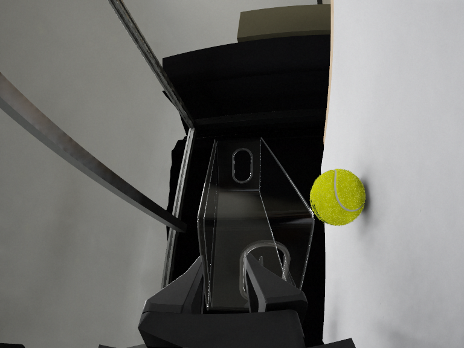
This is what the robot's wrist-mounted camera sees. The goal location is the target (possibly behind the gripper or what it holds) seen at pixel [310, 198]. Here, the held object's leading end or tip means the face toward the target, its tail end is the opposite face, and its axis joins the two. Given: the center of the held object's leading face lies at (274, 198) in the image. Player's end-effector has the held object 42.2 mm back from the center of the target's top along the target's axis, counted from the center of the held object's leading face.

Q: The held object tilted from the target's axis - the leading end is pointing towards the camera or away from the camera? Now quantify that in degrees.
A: 16° away

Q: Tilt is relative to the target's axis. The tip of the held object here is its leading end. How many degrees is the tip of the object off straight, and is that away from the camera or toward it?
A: 16°, away from the camera
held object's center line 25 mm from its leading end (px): (253, 199)
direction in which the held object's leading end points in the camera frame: [1.00, -0.02, 0.02]
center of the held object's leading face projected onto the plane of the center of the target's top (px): (311, 197)
